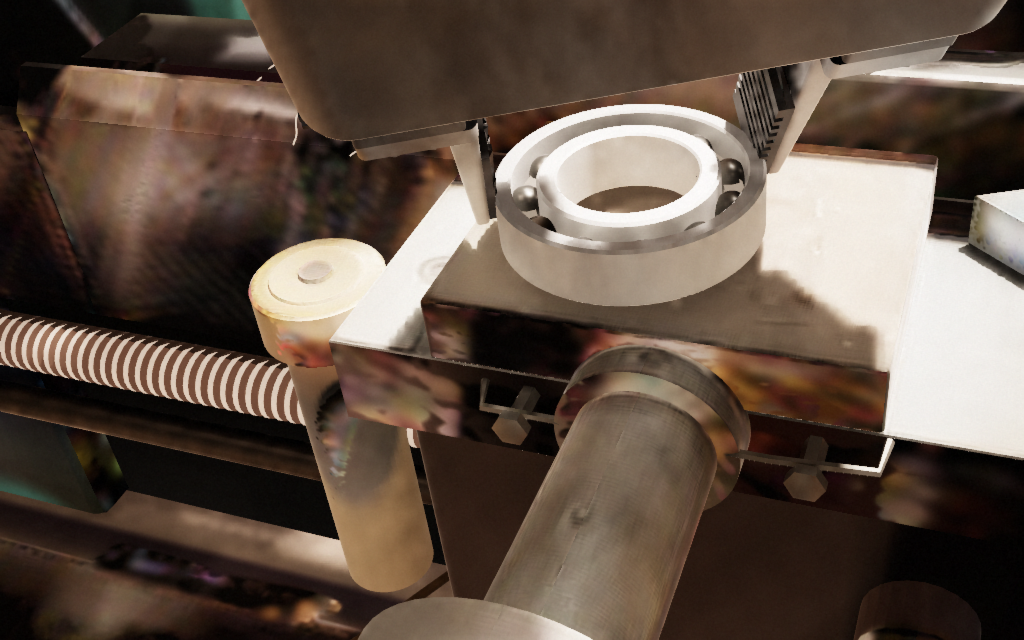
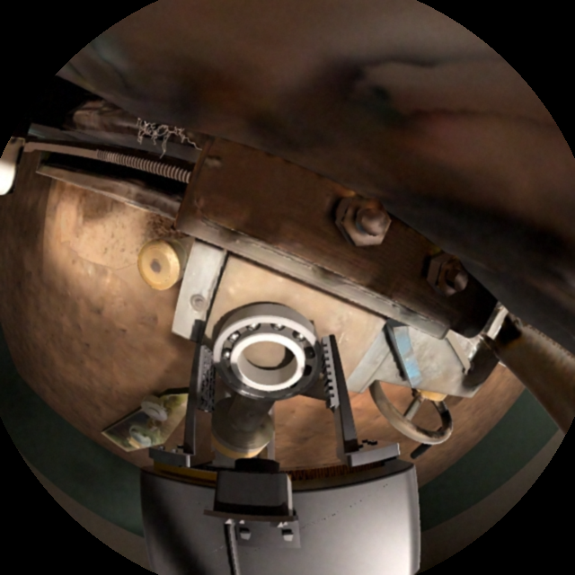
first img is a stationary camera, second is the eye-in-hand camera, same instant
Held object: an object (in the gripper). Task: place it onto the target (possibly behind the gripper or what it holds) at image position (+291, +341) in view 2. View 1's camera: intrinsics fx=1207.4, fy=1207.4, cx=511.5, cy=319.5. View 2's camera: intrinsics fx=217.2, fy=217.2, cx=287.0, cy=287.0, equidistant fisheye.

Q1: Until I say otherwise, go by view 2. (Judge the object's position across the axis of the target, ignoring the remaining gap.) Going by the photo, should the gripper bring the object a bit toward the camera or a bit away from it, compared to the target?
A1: A bit toward the camera, 4.0 mm.
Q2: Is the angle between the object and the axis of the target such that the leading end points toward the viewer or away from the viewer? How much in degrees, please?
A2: Toward, 1 deg
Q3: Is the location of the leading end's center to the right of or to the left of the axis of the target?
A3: Left
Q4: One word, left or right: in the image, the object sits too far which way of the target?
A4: left
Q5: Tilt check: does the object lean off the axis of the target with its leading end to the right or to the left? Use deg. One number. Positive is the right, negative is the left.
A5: 0
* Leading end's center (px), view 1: (631, 225)
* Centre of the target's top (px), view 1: (688, 225)
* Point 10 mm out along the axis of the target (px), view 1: (687, 194)
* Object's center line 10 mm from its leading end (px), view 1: (629, 193)
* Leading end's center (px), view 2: (268, 349)
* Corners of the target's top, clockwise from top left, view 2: (233, 242), (393, 311), (330, 402), (196, 361)
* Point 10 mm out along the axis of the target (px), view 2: (292, 349)
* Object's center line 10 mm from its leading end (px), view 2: (268, 358)
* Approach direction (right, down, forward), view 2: [-0.03, -0.32, 0.95]
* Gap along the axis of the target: 4.7 mm
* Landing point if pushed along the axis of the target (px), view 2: (269, 346)
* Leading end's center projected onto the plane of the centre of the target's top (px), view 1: (632, 239)
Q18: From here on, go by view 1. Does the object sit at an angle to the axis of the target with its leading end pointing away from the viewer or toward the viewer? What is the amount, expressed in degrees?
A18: Away, 1 deg
